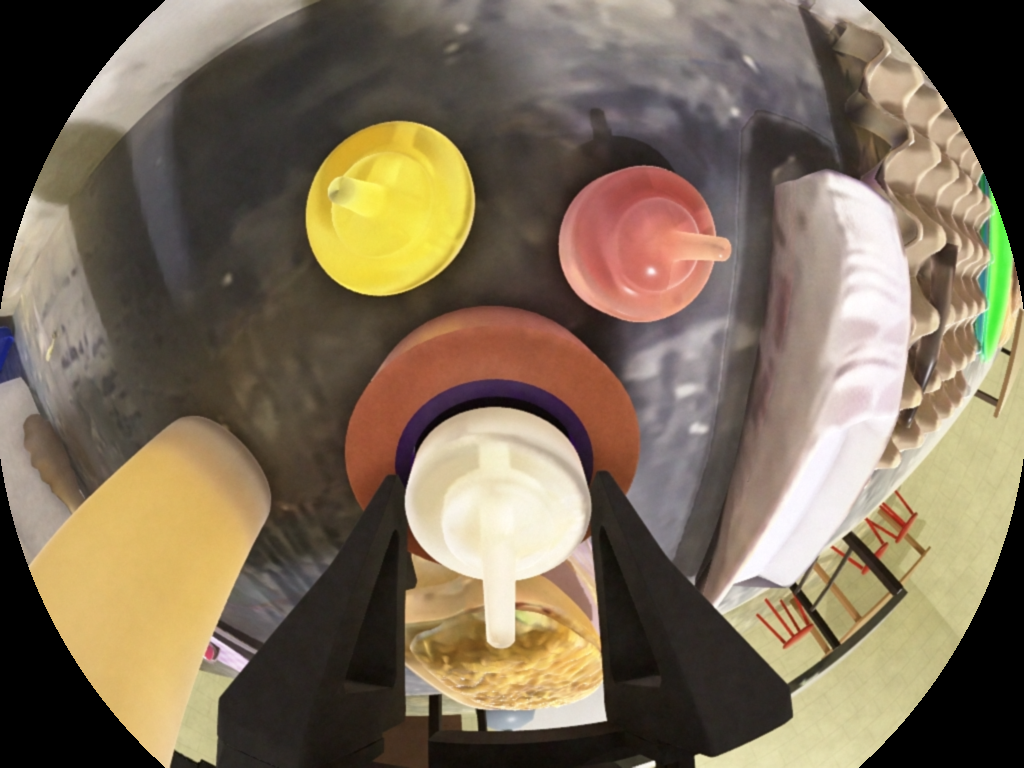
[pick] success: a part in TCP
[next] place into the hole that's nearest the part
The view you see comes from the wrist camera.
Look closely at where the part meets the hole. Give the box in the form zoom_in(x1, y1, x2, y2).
zoom_in(230, 260, 680, 710)
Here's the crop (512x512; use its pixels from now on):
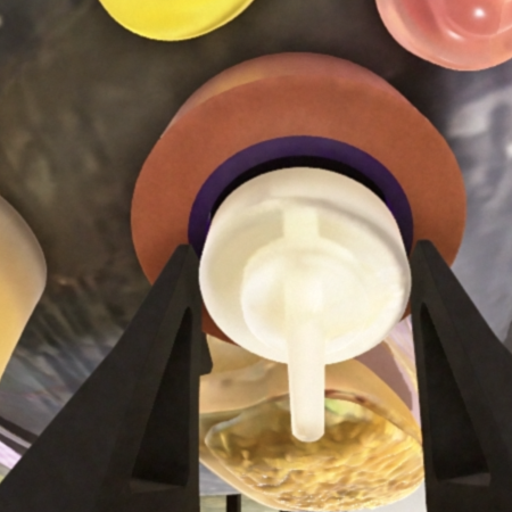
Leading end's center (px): (304, 258)
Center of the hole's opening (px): (302, 248)
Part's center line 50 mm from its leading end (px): (307, 418)
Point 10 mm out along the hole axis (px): (305, 271)
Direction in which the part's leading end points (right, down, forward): [-0.04, -0.36, 0.93]
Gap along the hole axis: 4.2 mm
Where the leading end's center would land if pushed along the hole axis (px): (303, 248)
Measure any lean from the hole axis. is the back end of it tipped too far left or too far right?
left
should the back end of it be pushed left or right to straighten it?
right
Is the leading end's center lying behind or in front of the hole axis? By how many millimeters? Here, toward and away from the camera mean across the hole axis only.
Behind, 0.1 mm
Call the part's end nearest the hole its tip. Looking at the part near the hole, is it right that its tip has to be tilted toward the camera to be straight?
Yes
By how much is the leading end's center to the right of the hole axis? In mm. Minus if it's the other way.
0.2
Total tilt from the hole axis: 4 degrees
